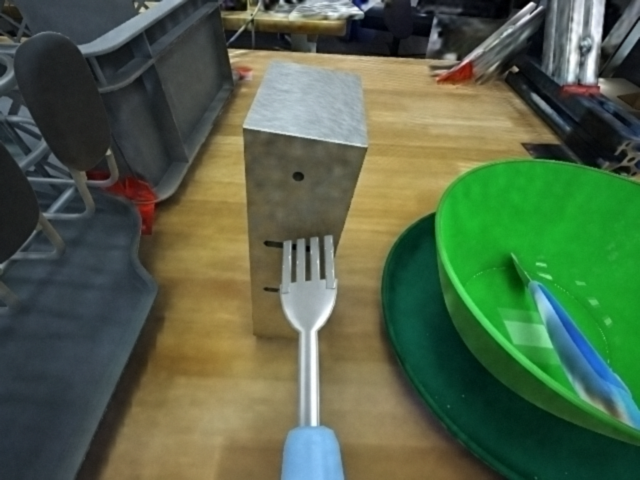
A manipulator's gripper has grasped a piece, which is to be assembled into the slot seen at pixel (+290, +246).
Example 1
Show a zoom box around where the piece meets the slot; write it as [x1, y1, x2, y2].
[190, 150, 510, 470]
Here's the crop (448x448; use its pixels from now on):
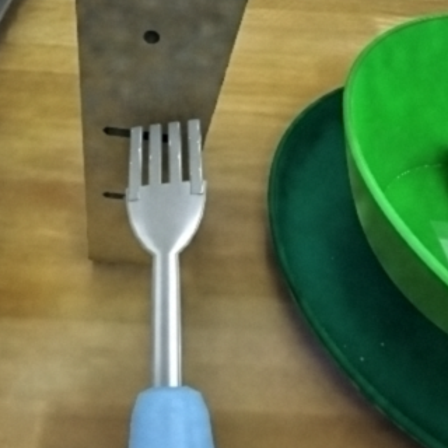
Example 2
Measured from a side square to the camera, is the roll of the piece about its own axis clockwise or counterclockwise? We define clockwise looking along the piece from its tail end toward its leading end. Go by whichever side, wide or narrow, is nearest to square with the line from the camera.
counterclockwise
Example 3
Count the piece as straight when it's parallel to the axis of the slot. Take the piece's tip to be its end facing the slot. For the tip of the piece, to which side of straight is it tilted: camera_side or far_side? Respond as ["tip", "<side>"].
["tip", "camera_side"]
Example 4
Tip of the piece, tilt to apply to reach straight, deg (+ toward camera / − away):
-9°
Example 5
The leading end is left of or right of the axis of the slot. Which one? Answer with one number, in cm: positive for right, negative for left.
0.6
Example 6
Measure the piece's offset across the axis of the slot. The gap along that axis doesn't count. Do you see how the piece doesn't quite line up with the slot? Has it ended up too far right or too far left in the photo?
It's ended up too far right.
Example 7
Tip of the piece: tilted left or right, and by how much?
Left by 6°
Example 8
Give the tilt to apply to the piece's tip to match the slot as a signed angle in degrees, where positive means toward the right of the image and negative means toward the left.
+6°
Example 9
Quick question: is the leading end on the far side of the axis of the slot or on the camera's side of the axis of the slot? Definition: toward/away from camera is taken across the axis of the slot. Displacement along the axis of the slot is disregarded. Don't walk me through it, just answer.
camera's side
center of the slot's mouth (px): [140, 135]
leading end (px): [165, 123]
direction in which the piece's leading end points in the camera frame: [-0.03, -0.86, 0.52]
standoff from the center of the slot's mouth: 0.4 cm
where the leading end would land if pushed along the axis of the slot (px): [166, 112]
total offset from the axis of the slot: 1.2 cm
